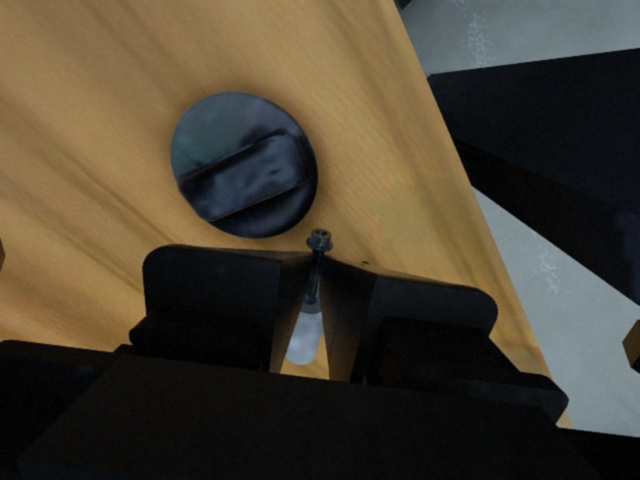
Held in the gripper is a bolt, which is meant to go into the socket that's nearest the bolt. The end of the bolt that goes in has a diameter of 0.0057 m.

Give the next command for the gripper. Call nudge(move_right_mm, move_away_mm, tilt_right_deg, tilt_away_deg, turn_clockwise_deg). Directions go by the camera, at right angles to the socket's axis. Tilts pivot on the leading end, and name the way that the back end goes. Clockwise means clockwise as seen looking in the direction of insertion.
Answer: nudge(-0.3, -1.9, 0, -4, 0)

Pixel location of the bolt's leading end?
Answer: (311,293)

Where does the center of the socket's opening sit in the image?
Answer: (309,299)

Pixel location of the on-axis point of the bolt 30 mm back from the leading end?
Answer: (319,244)

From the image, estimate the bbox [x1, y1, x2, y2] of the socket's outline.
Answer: [302, 293, 316, 304]

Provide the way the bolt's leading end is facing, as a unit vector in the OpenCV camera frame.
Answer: [-0.15, 0.87, 0.47]

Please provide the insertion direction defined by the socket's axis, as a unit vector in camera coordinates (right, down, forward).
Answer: [-0.15, 0.84, 0.53]

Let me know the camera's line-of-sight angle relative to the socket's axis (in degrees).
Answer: 45°

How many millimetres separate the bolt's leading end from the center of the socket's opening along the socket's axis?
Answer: 2.7 mm

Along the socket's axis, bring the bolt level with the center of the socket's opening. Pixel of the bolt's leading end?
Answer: (310,296)

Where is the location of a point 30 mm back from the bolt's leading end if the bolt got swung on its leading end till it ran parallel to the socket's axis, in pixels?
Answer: (319,246)
